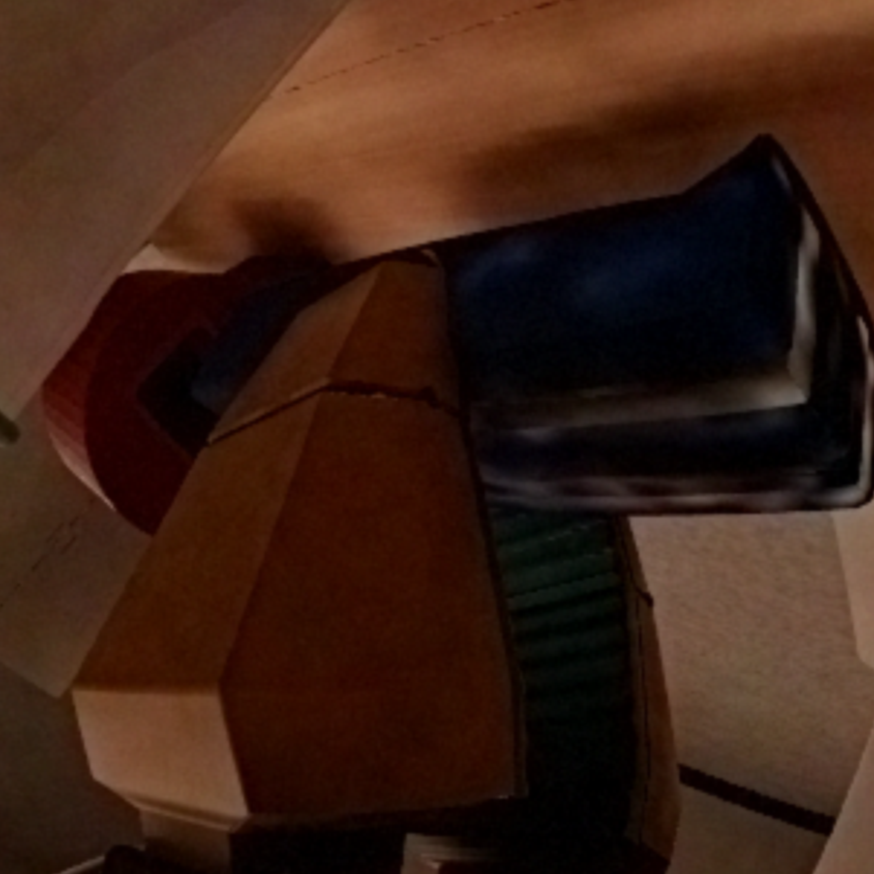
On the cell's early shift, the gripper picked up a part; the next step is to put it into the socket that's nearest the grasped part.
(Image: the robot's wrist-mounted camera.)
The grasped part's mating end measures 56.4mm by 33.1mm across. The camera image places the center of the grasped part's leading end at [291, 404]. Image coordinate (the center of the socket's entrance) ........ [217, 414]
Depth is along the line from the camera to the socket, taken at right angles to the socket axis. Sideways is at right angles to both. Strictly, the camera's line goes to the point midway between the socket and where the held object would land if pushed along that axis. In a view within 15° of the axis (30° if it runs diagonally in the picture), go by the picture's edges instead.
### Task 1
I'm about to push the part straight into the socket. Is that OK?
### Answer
Not yet. Tilt the part's tail end 12 degrees toward the bottom of the picture and 6 degrees to the far side, pivoting on its leading end. Turn it 9 degrees clockwise, as seen from its tail end. Move the part 10.7 mm toward the bottom of the picture and 19.7 mm to the far side. Then push it straight in.

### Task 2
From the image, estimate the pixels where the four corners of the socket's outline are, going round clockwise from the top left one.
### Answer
[199, 321], [293, 430], [235, 500], [131, 395]

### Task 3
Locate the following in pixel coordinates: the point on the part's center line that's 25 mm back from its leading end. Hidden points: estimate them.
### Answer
[346, 399]

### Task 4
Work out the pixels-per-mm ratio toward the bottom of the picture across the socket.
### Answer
2.8

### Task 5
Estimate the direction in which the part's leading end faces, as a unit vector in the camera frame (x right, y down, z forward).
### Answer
[-0.63, 0.21, 0.75]

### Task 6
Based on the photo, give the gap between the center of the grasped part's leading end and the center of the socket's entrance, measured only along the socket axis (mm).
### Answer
68.4

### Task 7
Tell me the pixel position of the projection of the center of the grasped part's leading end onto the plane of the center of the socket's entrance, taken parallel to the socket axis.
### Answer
[181, 368]

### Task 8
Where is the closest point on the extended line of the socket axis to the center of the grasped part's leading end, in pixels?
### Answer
[333, 460]
